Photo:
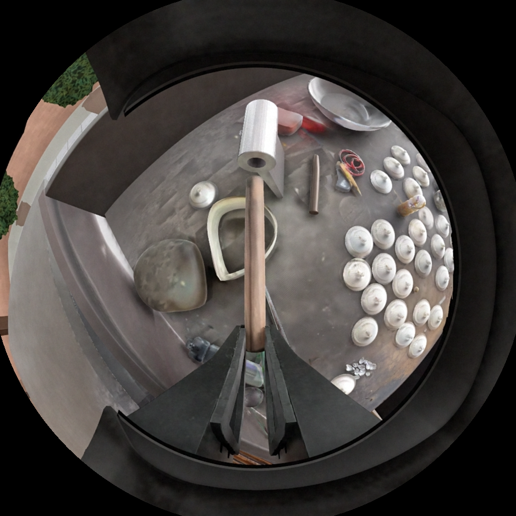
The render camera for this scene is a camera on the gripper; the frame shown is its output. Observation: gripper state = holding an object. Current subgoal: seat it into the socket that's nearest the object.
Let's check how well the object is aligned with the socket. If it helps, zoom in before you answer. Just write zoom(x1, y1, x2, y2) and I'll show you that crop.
zoom(200, 150, 300, 250)
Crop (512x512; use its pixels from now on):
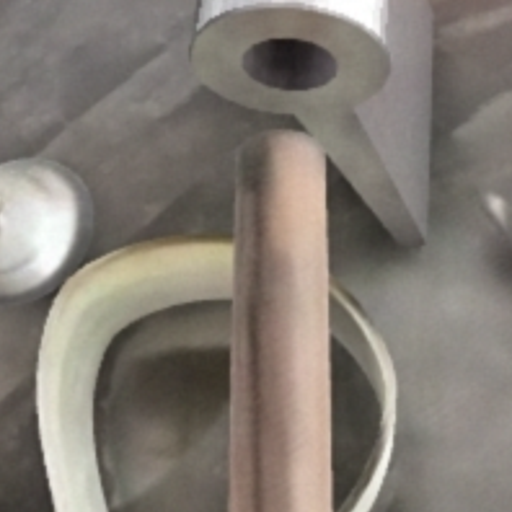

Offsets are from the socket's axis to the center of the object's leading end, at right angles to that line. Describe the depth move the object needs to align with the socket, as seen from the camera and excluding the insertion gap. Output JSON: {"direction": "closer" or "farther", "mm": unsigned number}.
{"direction": "closer", "mm": 6}

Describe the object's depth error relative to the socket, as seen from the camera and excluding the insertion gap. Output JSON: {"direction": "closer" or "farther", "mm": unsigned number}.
{"direction": "farther", "mm": 6}

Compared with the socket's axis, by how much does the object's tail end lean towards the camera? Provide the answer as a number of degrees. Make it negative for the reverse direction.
8

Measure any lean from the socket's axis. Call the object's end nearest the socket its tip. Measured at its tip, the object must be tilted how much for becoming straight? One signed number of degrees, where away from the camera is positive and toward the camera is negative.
-8°

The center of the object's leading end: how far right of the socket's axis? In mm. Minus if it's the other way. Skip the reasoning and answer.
0

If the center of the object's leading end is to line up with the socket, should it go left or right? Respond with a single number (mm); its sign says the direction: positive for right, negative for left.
0

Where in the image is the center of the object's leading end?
(280, 155)

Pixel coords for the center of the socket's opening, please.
(289, 65)

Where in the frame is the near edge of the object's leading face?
(282, 128)

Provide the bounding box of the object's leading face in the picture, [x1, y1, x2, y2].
[236, 128, 324, 179]

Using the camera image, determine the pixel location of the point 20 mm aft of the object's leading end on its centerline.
(280, 294)

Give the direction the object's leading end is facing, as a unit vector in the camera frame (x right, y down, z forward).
[-0.01, -0.98, 0.21]

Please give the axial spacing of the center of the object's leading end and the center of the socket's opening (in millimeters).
10

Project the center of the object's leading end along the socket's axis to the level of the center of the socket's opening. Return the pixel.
(286, 89)
